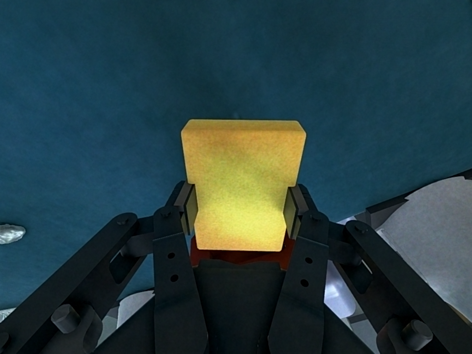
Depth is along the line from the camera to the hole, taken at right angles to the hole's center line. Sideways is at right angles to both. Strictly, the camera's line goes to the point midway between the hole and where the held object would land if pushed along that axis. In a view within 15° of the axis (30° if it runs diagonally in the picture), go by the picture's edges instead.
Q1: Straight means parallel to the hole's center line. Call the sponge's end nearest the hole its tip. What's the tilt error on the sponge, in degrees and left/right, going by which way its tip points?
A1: 19° left
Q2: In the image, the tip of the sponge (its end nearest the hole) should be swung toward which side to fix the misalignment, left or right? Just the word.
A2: right
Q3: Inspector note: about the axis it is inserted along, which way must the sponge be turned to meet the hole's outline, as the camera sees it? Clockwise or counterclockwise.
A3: counterclockwise
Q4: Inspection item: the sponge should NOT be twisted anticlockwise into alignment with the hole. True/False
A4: False
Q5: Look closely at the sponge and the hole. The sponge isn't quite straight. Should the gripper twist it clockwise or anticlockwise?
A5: anticlockwise
